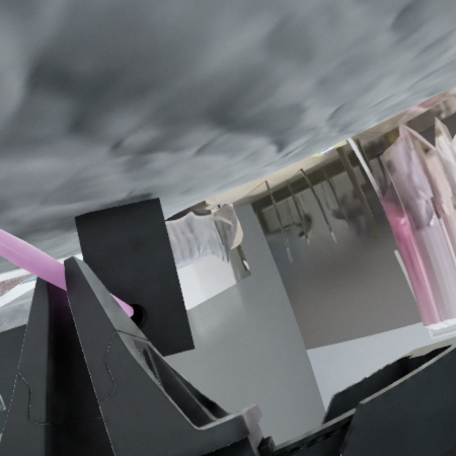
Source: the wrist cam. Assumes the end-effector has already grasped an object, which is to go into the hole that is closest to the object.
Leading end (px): (128, 312)
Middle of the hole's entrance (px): (134, 317)
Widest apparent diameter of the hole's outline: 27 px
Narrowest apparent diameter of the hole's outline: 26 px
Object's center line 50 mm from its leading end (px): (74, 283)
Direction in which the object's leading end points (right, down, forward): [0.40, 0.38, 0.84]
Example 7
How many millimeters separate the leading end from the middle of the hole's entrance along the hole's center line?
Hard to tell when looking along the axis: about 0 to 13 mm. A side view would settle it.
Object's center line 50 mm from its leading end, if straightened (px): (135, 314)
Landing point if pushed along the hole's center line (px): (128, 312)
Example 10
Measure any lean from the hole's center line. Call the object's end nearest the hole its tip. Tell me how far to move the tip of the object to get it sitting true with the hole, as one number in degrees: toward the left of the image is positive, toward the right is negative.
24.3°
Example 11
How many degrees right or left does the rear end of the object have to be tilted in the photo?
24.3° right.
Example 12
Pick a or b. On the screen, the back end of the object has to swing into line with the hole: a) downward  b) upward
a
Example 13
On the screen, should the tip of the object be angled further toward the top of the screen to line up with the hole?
Yes
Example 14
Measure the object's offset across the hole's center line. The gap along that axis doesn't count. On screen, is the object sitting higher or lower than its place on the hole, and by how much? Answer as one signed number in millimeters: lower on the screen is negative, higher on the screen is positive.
+2.3 mm
